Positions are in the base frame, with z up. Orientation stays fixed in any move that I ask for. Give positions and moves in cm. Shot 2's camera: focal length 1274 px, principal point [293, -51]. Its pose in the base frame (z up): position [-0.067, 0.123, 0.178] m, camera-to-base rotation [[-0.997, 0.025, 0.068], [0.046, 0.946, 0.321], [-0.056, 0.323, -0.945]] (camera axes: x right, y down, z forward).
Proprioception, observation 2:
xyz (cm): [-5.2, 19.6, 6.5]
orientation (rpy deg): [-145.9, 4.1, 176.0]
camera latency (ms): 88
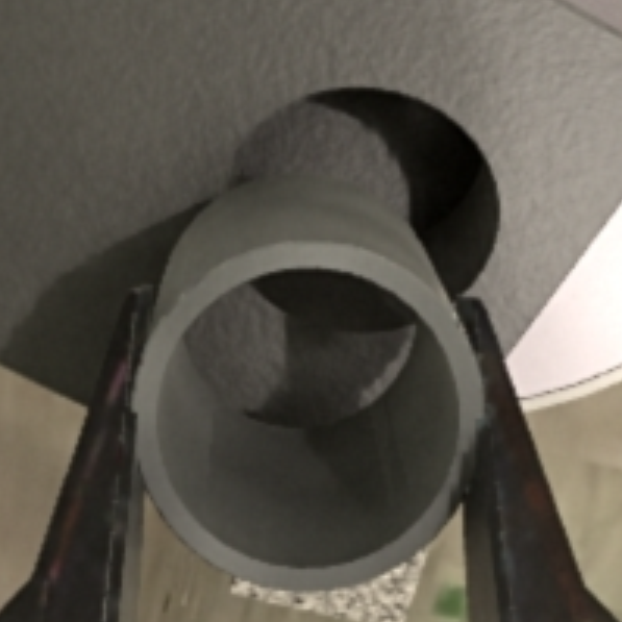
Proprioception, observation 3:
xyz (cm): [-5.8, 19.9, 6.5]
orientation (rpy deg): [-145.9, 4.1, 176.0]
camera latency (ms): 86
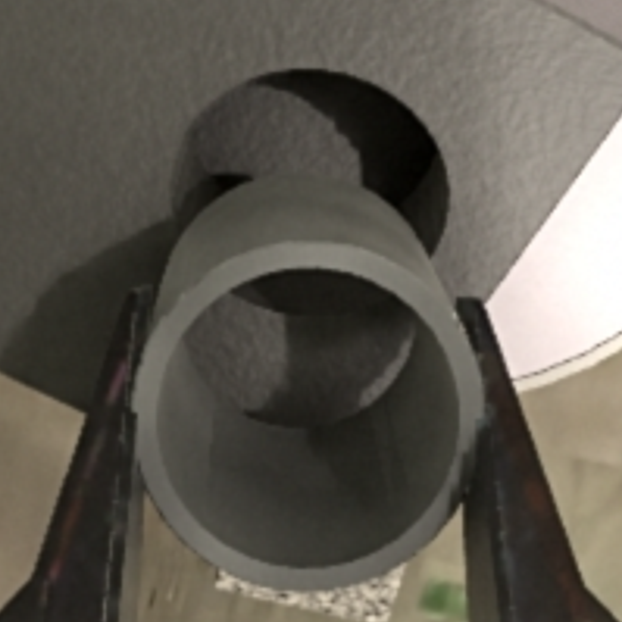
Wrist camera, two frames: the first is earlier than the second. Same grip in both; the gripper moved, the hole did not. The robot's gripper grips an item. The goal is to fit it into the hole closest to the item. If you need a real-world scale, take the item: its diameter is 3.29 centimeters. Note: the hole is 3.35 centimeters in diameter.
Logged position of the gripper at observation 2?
[-5.2, 19.6, 6.5]
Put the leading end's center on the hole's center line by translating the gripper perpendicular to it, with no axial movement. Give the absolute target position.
[-5.9, 18.7, 6.5]
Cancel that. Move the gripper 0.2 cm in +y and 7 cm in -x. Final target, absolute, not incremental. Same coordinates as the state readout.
[-12.8, 20.1, 6.5]
